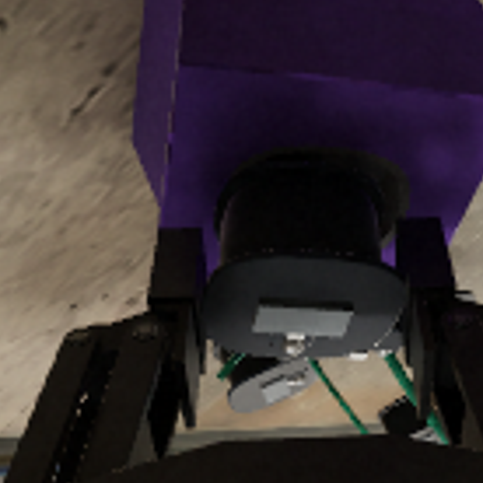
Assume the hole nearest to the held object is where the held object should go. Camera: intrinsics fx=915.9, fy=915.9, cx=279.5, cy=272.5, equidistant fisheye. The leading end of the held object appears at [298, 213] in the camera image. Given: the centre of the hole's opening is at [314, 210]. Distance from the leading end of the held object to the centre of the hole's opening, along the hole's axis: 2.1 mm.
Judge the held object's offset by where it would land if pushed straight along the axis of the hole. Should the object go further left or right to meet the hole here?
right
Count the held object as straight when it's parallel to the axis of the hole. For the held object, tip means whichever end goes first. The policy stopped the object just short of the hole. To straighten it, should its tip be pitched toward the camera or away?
Its tip should be pitched away from the camera.
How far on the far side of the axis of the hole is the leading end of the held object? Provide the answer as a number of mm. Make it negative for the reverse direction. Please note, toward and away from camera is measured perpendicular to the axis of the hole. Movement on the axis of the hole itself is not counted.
-2.0
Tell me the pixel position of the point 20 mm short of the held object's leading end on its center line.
[301, 305]
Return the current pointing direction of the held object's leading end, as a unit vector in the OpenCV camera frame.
[-0.02, -0.85, 0.53]
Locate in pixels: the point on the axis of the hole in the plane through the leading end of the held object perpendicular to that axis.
[315, 219]
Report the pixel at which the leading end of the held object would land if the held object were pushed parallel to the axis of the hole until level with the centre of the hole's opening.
[297, 204]
